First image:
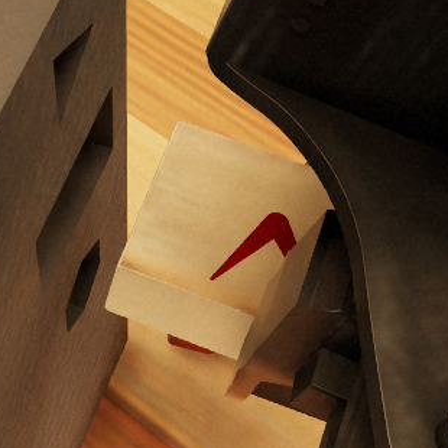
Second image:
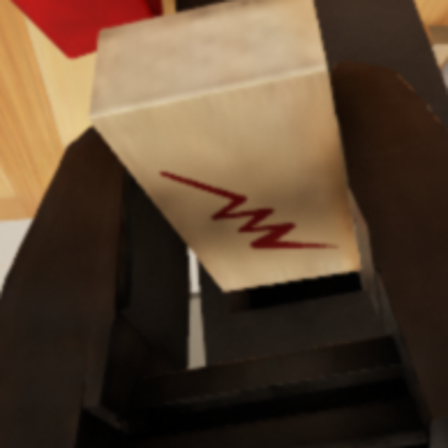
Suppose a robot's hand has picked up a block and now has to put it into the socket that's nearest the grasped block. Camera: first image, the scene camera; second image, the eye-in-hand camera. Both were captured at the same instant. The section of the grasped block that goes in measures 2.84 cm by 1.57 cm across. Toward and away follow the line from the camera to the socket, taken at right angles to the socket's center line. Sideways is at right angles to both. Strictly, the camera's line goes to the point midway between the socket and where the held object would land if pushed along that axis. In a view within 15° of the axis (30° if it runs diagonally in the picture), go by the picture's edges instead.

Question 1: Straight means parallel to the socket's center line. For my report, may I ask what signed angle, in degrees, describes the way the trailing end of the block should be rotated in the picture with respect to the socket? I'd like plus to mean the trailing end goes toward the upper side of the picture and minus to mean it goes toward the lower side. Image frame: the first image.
+2°
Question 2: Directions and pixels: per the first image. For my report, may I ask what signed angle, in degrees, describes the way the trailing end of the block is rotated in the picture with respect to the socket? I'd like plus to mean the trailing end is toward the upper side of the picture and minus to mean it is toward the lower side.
-2°
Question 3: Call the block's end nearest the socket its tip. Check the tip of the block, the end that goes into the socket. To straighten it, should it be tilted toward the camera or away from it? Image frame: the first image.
Away from it
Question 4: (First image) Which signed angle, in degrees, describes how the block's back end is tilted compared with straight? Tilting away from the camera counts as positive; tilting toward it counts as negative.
+7°
